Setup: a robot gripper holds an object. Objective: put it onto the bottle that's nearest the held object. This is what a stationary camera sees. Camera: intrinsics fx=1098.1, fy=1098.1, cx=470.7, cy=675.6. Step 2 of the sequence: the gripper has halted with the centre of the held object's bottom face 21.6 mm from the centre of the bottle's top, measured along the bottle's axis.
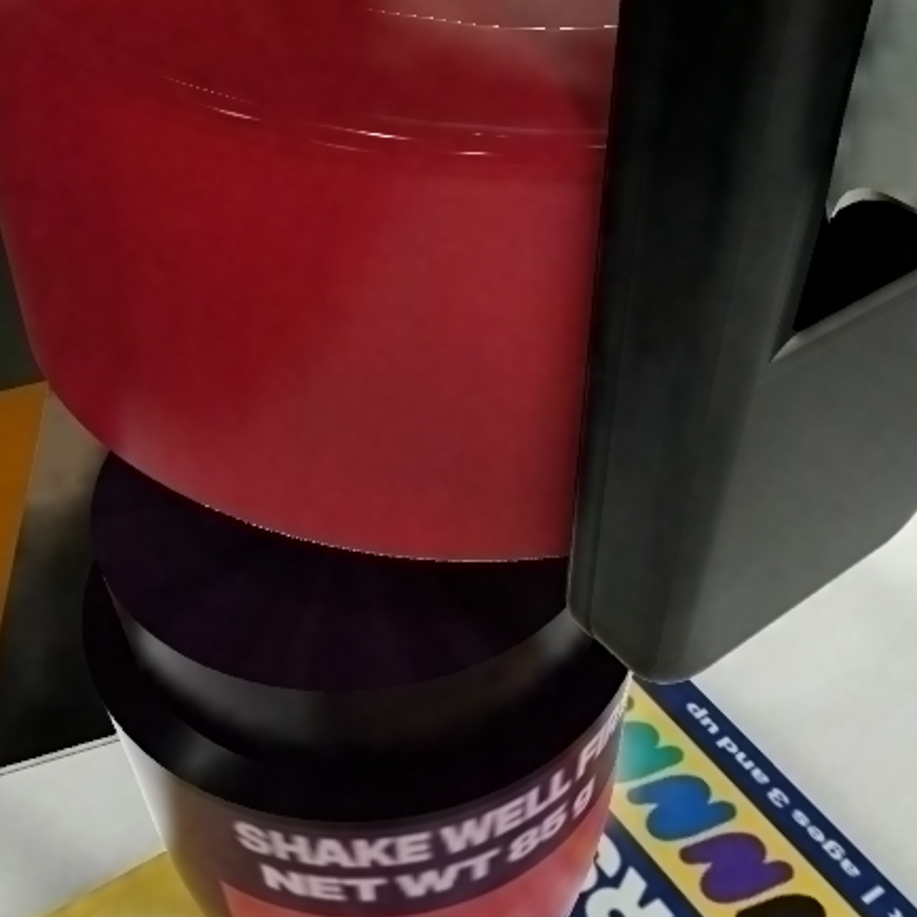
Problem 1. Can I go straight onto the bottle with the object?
Not yet. Tilt the object's back end 5° to the left, pivoting on its leading end. Shift the object 7.1 mm to the left and 5.9 mm further from the camera. Then slide it straight on.
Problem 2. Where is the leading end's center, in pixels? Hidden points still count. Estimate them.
(444, 284)
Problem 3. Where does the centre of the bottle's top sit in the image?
(355, 482)
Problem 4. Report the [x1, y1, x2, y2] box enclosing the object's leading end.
[27, 105, 839, 566]
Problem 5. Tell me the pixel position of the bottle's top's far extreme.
(350, 324)
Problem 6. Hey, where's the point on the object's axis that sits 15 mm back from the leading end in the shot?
(462, 21)
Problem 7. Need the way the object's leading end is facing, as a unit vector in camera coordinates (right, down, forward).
[-0.08, 0.63, 0.77]
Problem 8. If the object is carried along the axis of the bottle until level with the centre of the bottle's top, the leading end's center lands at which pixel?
(449, 529)
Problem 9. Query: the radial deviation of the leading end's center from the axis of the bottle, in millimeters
9.3 mm
